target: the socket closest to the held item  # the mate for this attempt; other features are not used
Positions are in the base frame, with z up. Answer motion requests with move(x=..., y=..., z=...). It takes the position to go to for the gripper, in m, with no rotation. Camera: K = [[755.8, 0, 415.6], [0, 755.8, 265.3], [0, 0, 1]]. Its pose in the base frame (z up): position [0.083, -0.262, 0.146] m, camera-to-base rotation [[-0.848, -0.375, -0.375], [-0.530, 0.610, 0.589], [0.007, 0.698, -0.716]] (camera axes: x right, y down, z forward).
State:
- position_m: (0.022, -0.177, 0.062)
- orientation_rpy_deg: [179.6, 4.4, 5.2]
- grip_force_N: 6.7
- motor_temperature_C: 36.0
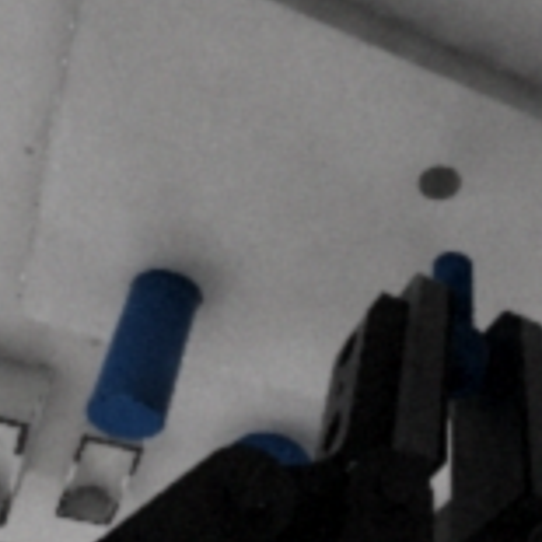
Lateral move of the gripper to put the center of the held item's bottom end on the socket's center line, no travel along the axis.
move(x=0.027, y=-0.181, z=0.062)

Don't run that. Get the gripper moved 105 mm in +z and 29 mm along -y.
move(x=0.022, y=-0.206, z=0.167)

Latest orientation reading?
[179.6, 4.4, 5.2]
